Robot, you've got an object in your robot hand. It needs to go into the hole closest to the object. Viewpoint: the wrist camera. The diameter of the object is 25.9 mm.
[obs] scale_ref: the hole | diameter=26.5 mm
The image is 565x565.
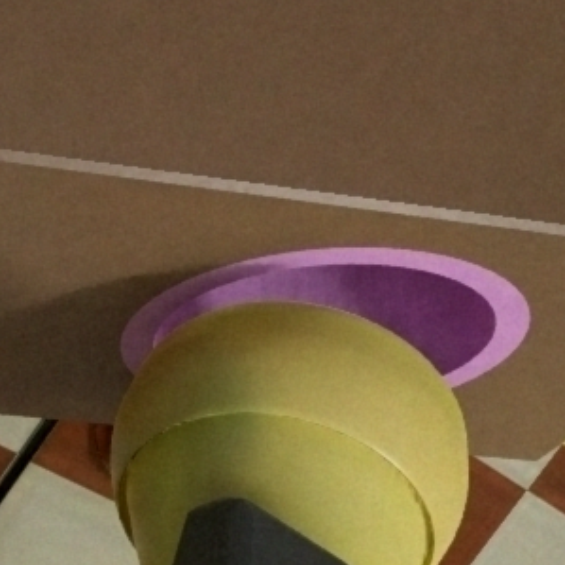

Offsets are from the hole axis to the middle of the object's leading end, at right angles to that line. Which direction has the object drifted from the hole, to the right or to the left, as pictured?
It has drifted to the left.
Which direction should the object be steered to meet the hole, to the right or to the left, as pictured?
It should be steered to the right.
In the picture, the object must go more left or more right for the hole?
More right
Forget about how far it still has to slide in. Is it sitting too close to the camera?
Yes
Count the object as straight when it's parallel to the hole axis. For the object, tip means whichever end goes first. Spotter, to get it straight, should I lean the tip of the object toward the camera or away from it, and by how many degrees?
Toward the camera, 24°
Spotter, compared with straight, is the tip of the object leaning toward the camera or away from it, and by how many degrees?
Away from the camera, 24°
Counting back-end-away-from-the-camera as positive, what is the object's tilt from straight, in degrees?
-24 degrees
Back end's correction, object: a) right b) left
a
